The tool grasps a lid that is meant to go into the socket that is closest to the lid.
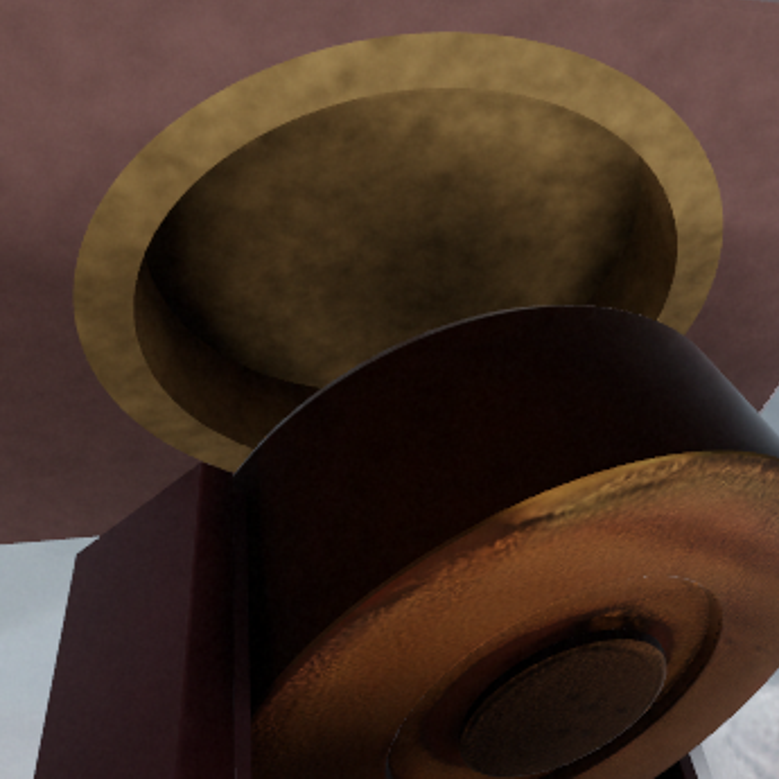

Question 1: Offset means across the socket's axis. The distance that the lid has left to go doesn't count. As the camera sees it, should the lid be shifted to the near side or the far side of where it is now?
the near side

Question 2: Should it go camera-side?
Yes.

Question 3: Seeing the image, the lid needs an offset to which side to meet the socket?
The left

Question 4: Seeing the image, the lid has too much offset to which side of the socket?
The right

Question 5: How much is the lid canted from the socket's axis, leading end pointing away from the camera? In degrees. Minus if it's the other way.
8

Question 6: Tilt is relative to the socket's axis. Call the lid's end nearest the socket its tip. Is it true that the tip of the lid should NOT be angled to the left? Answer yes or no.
yes

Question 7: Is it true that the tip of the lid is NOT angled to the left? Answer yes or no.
no

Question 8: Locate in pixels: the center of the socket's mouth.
x=422, y=316

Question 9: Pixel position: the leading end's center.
x=474, y=522

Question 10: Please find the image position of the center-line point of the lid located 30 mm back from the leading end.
x=569, y=715

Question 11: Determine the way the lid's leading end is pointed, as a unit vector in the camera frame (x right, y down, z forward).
[-0.40, -0.56, 0.73]

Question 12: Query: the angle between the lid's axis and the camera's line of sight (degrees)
55°

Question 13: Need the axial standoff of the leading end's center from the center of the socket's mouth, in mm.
33.1 mm

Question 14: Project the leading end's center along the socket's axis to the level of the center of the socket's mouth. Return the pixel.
x=435, y=345

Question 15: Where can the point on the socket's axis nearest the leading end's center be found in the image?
x=461, y=496
